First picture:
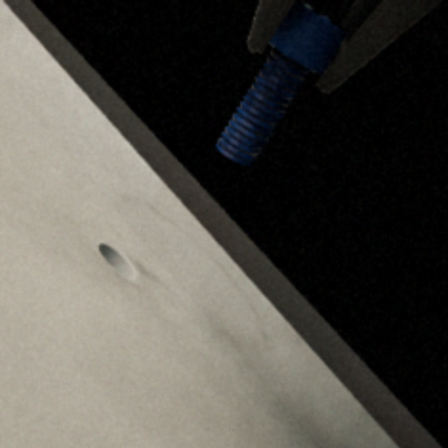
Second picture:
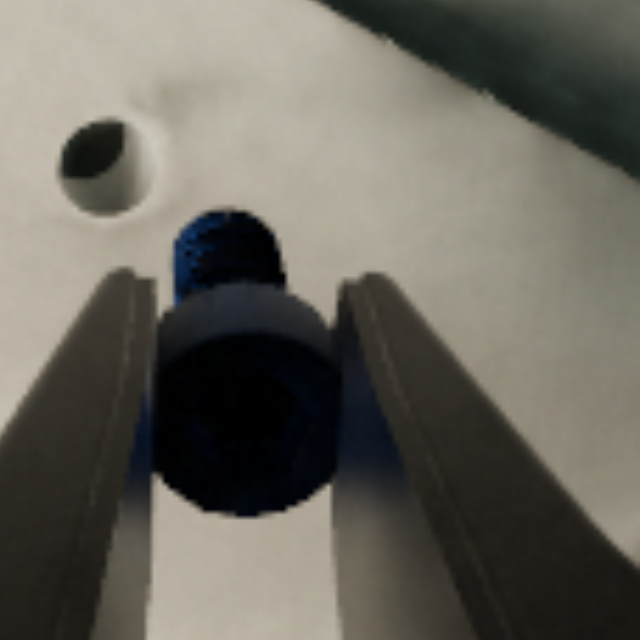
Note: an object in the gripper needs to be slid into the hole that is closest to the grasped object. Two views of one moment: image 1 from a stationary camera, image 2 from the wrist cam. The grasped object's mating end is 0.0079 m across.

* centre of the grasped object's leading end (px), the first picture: (233, 155)
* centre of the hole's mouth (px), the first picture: (117, 260)
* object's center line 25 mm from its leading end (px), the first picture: (310, 29)
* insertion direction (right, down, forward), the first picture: [-0.67, 0.67, 0.32]
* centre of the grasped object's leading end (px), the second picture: (225, 255)
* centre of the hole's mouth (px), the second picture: (108, 167)
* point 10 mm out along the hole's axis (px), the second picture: (132, 195)
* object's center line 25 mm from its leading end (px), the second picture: (245, 407)
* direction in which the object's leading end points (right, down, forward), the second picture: [-0.13, -0.19, 0.97]
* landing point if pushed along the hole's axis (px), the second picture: (137, 162)
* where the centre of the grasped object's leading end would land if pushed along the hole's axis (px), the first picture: (127, 268)
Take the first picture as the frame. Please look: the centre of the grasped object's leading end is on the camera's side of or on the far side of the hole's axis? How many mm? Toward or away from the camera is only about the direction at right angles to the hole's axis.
far side, 1 mm
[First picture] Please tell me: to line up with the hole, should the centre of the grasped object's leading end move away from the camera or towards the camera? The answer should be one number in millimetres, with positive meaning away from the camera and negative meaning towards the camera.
-1
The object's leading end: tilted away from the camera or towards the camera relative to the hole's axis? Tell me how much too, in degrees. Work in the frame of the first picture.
away, 6 deg
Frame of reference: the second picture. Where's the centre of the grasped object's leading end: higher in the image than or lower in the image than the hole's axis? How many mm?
0 mm
